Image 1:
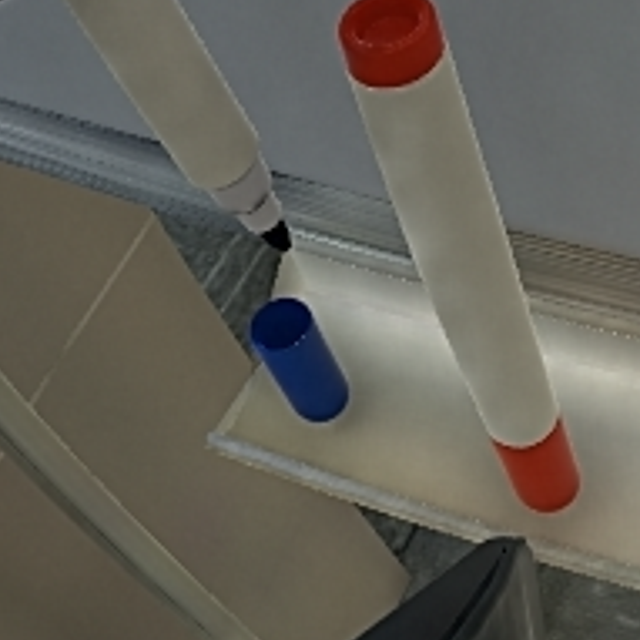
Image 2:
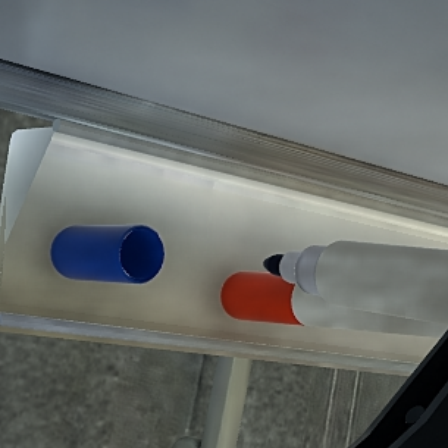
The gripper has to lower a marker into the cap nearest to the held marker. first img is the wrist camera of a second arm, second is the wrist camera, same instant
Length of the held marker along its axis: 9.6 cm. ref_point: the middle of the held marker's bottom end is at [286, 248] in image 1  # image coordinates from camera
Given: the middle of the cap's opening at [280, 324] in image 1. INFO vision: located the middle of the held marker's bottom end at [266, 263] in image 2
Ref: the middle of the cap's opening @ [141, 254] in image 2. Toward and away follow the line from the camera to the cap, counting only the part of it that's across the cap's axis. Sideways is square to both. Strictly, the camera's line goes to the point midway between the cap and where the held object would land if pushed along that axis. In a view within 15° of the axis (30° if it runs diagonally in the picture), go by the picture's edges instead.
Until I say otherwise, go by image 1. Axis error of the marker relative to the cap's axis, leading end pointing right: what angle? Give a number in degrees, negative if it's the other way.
5.0
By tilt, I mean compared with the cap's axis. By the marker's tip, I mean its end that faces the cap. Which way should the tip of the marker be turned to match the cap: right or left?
Left
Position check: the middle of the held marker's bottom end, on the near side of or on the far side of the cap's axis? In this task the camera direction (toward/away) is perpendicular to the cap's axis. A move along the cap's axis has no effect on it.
Near side
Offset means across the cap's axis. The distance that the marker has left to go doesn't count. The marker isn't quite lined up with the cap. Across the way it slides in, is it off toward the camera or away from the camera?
toward
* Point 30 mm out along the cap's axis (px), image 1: [210, 205]
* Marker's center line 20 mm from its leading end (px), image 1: [223, 158]
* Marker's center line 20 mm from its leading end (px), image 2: [338, 272]
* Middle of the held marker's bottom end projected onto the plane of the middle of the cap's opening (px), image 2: [184, 257]
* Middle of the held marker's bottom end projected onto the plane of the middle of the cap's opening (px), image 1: [335, 337]
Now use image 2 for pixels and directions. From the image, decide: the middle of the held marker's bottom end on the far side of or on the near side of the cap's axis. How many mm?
Far side, 10 mm
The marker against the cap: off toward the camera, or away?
away
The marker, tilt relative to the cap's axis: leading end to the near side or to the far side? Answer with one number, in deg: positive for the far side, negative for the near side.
5.3
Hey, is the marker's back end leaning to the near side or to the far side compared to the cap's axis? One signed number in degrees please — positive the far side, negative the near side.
-5.3
